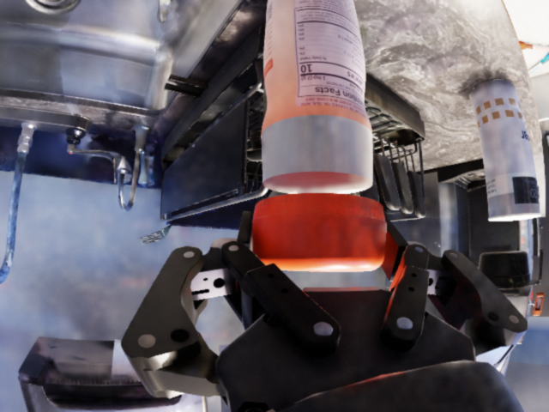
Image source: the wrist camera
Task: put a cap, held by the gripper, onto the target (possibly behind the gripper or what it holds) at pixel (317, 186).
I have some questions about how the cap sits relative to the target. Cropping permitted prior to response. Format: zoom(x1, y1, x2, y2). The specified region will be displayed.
zoom(220, 110, 430, 320)
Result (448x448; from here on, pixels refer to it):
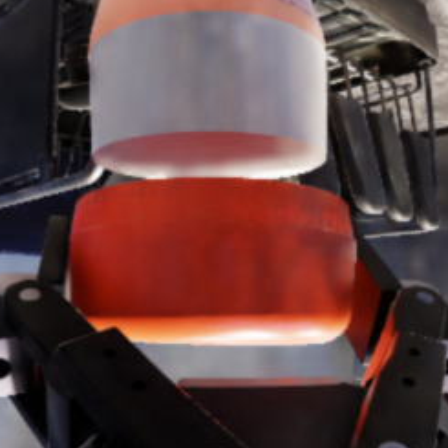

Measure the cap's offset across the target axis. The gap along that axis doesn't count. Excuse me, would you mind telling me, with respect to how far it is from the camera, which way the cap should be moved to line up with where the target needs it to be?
Farther from the camera

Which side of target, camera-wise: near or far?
Near.

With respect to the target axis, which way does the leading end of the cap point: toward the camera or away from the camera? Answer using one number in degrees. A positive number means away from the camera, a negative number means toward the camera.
+4.0

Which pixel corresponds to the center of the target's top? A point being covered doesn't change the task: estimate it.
(209, 162)

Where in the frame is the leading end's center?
(212, 211)

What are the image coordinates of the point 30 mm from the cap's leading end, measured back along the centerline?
(210, 325)

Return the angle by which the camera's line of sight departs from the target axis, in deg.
77.6°

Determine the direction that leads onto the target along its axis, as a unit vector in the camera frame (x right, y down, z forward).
[0.03, -0.99, 0.14]

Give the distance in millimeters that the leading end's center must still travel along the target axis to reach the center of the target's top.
15.2 mm

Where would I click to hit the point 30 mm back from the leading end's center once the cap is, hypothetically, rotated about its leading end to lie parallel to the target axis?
(210, 325)

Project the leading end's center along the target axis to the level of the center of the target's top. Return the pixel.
(212, 154)
